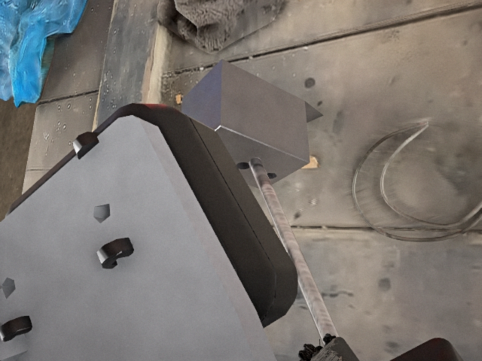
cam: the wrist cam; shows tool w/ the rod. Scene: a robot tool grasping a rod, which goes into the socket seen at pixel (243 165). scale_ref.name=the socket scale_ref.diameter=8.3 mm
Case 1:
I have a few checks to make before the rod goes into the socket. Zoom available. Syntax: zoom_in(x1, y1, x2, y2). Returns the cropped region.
zoom_in(180, 120, 280, 220)
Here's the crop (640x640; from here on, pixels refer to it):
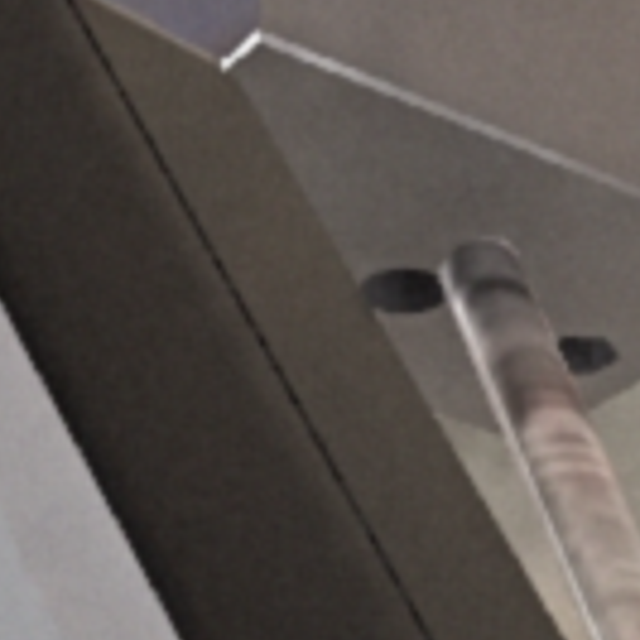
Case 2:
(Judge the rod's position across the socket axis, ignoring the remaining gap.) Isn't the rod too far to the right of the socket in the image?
Yes
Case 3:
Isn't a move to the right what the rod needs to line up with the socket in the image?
No
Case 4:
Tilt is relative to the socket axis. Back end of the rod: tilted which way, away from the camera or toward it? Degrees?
Toward the camera, 18°
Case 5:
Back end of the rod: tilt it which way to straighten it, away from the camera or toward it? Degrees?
Away from the camera, 18°
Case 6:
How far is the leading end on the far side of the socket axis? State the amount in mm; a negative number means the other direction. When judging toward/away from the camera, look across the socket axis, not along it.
-16
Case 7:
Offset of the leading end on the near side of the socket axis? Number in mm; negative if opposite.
16
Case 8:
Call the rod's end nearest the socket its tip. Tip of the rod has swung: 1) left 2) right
1
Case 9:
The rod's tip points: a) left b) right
a
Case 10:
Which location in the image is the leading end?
(478, 267)
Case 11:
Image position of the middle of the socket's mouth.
(403, 291)
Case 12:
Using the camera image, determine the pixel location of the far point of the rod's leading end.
(481, 297)
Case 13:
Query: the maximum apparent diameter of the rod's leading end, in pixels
80 px
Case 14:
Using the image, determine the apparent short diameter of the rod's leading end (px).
57 px
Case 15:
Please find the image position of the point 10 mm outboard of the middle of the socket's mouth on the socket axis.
(404, 390)
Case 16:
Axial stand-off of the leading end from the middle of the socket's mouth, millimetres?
7 mm
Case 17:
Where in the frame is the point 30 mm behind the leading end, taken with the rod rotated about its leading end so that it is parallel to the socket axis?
(485, 596)
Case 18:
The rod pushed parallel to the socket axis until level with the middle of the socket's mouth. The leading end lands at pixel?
(477, 197)
